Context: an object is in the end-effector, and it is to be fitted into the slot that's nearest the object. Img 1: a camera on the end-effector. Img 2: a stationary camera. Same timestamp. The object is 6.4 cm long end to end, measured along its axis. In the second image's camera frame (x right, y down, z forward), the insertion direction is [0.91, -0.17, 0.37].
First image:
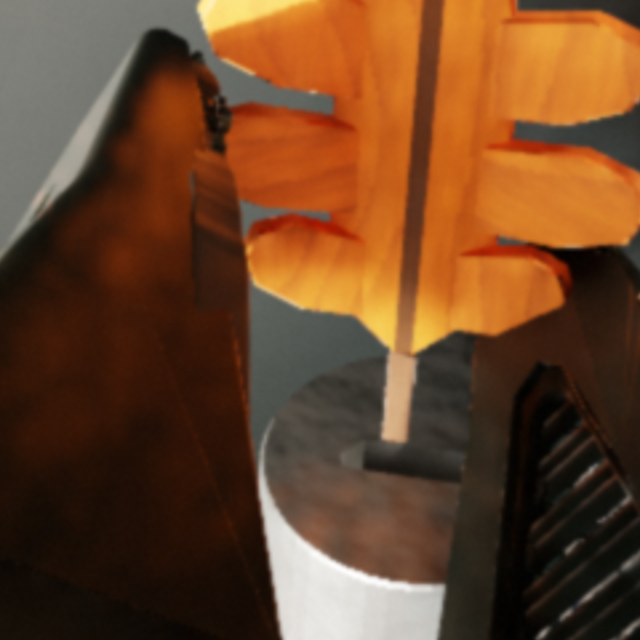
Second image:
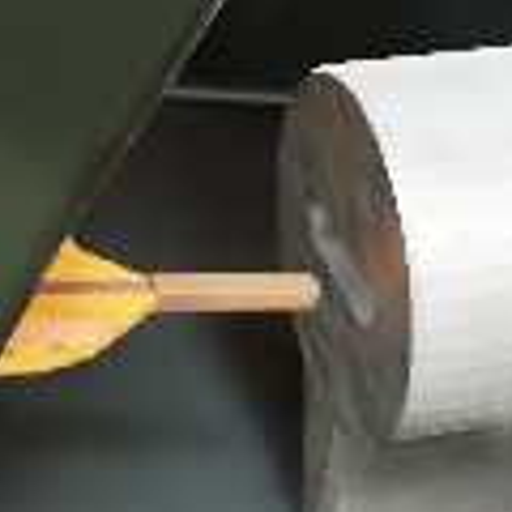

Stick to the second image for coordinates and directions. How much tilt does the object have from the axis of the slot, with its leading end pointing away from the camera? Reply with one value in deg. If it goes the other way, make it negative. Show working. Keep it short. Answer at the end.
If it were straight, the object would be seen about 72° from end-on
It's seen about 66° from end-on
Its back end leans 72 - 66 = 6° nearer to the camera, so its leading end points further from the camera
=> +6
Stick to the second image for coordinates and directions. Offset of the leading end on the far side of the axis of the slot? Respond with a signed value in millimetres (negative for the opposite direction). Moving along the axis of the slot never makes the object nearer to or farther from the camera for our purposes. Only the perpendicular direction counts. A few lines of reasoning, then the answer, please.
The second image: leading end at (314, 290), slot at (340, 263)
The first image: leading end at (396, 434), slot at (419, 462)
Let g be the gap along the axis, d the offset away from the second image's camera, and s the offset downward in the second image
s ≈ 1.7 mm
In the second image it looks 2.2 mm out along the axis: 0.95 g + 0.33 d = 2.2
In the first image it looks -2.4 mm across the axis (right is positive): 0.78 d - 0.63 s = -2.4
Solving: g = 2.9 mm, d = -1.7 mm
=> -1.7
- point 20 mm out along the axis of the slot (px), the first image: (438, 300)
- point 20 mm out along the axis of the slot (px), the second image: (81, 299)
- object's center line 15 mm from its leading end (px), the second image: (122, 292)
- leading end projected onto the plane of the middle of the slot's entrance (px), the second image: (350, 285)
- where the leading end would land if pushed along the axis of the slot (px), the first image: (393, 456)
